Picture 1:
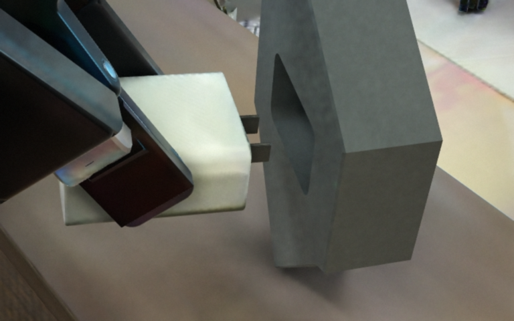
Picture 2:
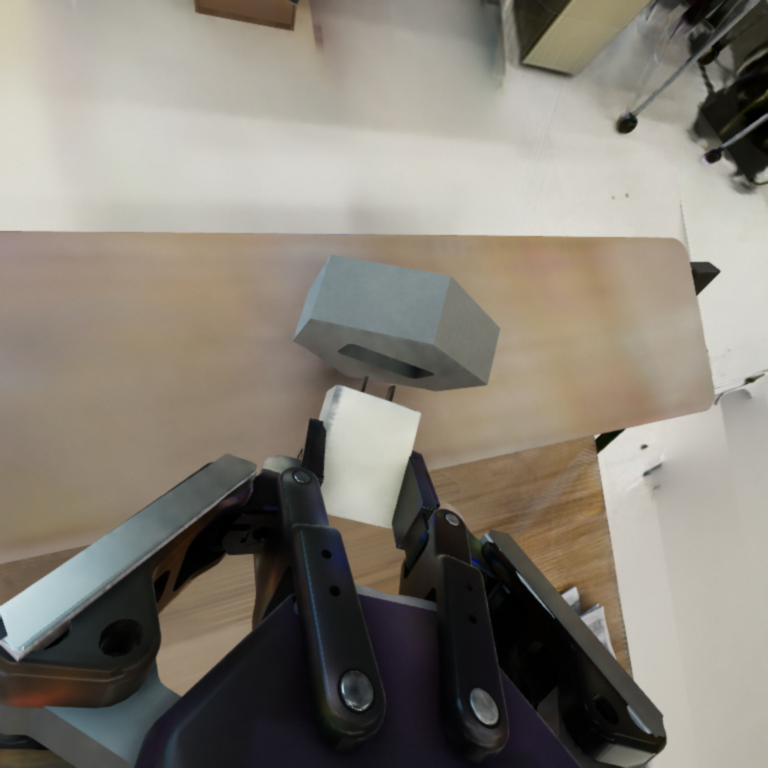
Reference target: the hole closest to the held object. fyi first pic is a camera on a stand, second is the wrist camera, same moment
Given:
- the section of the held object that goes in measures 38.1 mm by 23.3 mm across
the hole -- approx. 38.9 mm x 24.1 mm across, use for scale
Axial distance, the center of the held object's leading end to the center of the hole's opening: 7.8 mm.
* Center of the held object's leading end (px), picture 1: [263, 137]
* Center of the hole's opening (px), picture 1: [291, 122]
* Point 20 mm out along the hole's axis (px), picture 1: [221, 131]
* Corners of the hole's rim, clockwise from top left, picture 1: [275, 48], [316, 135], [306, 201], [269, 113]
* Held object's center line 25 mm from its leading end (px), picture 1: [175, 144]
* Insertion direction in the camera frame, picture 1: [0.97, -0.13, 0.22]
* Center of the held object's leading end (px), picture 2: [379, 381]
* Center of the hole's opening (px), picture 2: [385, 362]
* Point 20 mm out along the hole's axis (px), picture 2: [372, 408]
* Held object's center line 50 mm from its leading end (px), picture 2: [347, 498]
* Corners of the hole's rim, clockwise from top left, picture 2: [335, 352], [350, 342], [437, 374], [412, 379]
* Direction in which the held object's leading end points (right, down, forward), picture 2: [0.25, -0.94, 0.23]
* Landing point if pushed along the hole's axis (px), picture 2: [383, 364]
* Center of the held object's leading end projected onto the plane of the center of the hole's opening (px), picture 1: [290, 134]

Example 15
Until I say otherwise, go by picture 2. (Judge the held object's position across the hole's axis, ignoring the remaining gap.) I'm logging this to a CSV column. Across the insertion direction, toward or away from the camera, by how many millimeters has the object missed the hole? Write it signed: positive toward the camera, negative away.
-3.6

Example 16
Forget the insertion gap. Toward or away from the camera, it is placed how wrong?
Too far away from the camera

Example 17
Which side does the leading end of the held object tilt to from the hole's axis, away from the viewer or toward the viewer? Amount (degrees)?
Away, 3°

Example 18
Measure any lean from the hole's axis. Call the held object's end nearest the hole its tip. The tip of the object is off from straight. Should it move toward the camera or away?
toward

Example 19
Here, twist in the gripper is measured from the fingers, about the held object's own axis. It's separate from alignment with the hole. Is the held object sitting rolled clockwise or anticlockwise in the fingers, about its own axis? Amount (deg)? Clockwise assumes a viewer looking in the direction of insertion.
Clockwise, 1°

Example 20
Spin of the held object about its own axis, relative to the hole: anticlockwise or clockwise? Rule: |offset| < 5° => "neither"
neither

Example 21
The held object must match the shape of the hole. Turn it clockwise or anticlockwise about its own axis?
Clockwise

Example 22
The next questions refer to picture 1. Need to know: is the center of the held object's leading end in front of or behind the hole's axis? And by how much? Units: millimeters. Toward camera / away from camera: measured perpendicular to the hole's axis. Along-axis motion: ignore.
Behind, 1.8 mm

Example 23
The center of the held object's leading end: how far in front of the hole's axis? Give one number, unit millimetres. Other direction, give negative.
-1.8
